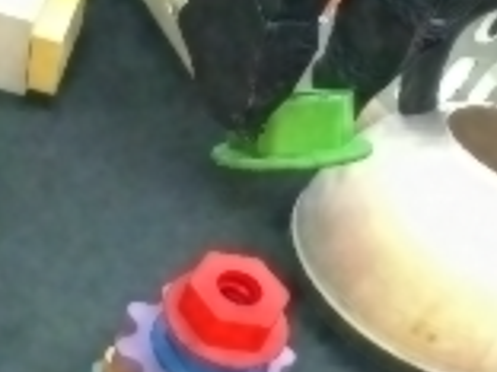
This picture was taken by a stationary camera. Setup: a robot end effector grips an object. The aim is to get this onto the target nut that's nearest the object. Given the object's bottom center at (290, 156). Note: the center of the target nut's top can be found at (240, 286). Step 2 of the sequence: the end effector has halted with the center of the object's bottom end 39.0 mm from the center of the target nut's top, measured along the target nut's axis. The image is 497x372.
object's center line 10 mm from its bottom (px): (290, 109)
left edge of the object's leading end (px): (212, 158)
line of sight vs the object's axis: 80°
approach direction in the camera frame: [-0.25, 0.68, 0.69]
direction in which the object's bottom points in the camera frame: [0.06, 0.94, 0.35]
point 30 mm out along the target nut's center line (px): (281, 194)
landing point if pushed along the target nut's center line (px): (236, 281)
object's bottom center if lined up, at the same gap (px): (295, 161)
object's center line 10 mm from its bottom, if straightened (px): (308, 117)
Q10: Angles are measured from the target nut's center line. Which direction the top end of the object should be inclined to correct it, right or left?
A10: It should be inclined to the right.
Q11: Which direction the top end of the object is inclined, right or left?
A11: It is inclined to the left.
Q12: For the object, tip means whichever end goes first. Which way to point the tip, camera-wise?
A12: Away from the camera.
